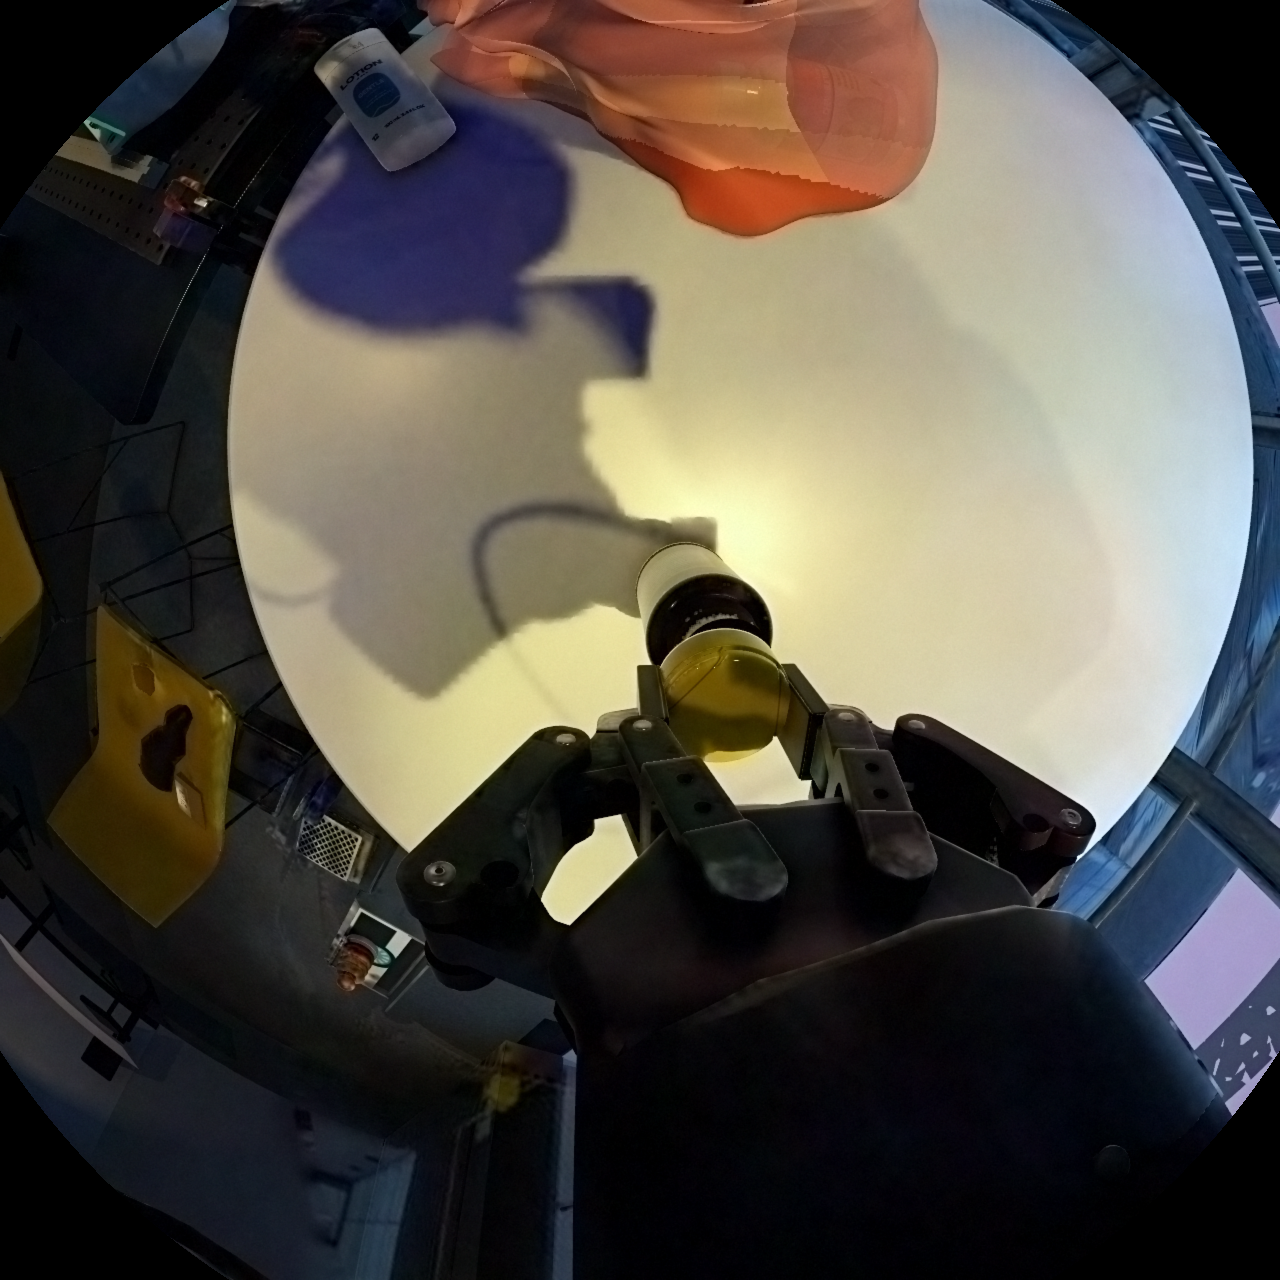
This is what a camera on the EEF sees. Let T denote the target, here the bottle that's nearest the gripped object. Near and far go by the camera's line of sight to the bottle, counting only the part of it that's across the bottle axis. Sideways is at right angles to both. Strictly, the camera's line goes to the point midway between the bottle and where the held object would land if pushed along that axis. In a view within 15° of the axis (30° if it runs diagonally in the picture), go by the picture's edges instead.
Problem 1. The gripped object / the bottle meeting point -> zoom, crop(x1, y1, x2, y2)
crop(610, 590, 810, 790)
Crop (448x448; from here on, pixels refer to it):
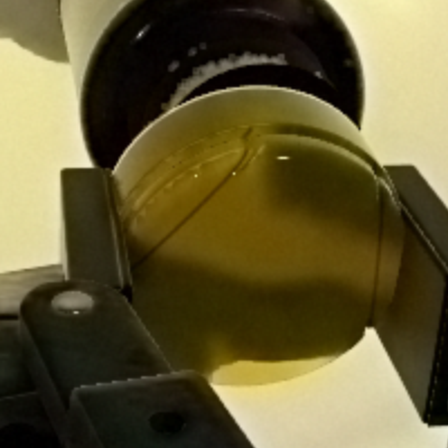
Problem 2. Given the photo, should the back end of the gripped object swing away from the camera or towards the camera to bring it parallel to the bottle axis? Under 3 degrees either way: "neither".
towards
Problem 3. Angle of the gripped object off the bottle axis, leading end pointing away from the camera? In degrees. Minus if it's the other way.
-8.6
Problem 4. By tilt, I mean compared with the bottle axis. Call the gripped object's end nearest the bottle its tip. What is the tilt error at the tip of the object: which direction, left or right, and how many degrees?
Right, 4.0°
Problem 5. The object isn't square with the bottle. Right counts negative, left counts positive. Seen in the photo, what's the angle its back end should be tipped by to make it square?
-4.0°
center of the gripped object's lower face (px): (243, 211)
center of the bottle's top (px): (259, 168)
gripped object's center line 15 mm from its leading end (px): (263, 275)
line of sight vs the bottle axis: 25.6 degrees
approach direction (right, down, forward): [-0.05, -0.34, 0.94]
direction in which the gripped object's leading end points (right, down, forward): [-0.05, -0.49, 0.87]
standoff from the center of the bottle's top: 11 mm
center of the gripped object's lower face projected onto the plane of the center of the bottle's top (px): (230, 181)
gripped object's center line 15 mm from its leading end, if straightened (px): (264, 259)
